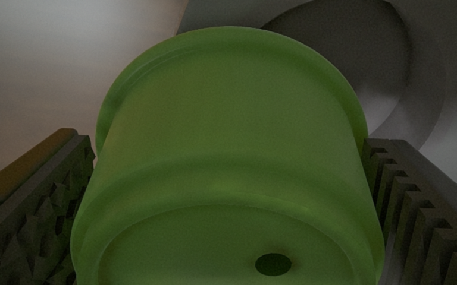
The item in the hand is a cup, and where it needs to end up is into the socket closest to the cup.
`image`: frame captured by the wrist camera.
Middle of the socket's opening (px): (329, 113)
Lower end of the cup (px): (230, 153)
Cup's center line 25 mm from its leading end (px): (226, 260)
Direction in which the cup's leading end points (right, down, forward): [0.03, -0.57, 0.82]
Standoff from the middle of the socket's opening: 17.8 mm
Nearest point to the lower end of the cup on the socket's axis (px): (352, 157)
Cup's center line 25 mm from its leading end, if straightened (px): (239, 256)
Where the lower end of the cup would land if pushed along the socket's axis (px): (227, 109)

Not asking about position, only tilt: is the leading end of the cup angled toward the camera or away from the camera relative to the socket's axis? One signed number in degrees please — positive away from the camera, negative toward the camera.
-0.7

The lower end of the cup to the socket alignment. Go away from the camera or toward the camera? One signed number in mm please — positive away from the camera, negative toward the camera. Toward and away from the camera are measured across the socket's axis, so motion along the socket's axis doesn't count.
9.0

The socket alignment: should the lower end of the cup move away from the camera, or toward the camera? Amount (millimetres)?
Away, 9.0 mm

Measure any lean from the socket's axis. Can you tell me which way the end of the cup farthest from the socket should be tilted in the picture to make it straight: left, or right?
Right

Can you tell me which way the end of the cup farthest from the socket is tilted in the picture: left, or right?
Left
